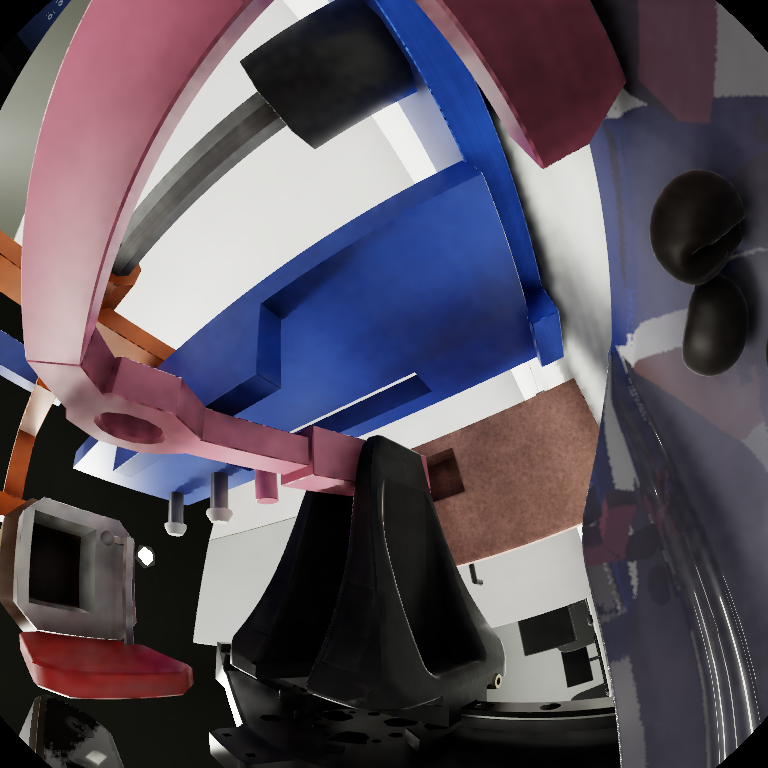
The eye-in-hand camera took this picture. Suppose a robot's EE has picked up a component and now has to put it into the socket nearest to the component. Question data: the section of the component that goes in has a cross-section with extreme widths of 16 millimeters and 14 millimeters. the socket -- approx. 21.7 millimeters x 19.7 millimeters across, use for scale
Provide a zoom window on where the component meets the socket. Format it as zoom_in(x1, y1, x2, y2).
zoom_in(260, 370, 490, 600)
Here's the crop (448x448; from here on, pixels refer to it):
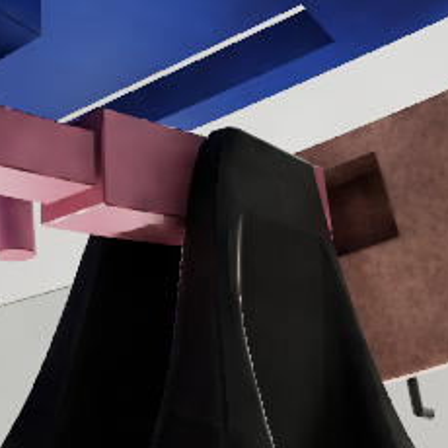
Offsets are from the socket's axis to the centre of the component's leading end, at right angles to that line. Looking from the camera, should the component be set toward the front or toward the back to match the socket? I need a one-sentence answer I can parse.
It should be set toward the front.
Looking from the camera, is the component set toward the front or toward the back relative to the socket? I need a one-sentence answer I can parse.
It is set toward the back.
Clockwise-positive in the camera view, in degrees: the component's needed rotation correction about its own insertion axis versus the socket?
-7.0°
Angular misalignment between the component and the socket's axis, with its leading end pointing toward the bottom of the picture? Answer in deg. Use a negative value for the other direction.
-9.5
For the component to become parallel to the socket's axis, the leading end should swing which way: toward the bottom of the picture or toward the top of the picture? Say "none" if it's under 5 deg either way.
Down
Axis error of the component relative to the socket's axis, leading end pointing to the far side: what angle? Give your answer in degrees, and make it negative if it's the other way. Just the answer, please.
-9.9
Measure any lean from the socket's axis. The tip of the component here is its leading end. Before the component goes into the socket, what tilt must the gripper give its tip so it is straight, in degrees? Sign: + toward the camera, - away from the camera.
-9.9°
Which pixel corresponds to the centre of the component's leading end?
x=295, y=212
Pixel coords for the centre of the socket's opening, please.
x=340, y=210
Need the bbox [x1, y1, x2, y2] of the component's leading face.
[260, 167, 334, 255]
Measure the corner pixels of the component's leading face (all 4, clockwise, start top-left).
x=260, y=188, x=323, y=167, x=334, y=238, x=267, y=255
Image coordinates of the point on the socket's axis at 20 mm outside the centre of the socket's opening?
x=302, y=190
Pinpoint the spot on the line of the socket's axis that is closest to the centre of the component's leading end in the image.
x=312, y=195
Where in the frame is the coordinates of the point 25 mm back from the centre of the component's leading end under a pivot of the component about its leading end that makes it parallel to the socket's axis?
x=231, y=183
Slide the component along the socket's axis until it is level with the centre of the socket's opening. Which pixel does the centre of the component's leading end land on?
x=324, y=225
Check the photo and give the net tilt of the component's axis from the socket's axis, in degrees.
13.7
